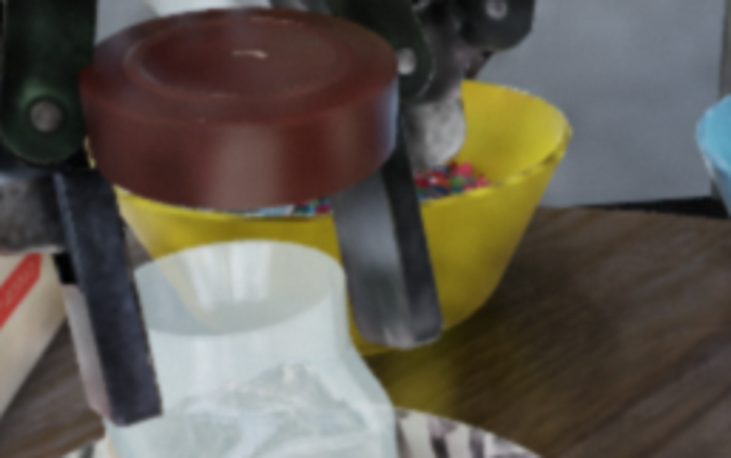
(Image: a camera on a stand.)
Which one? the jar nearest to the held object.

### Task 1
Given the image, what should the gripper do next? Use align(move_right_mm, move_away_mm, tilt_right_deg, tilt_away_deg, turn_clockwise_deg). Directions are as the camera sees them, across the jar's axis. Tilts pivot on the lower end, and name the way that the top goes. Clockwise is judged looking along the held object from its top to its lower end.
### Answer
align(-5.1, 9.6, -3, 9, 0)
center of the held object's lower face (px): [244, 136]
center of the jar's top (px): [228, 286]
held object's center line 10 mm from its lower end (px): [240, 72]
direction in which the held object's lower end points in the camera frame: [-0.01, 0.86, 0.51]
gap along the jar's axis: 28 mm
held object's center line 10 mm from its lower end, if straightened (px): [237, 68]
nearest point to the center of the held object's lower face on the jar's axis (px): [208, 122]
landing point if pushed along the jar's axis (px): [263, 307]
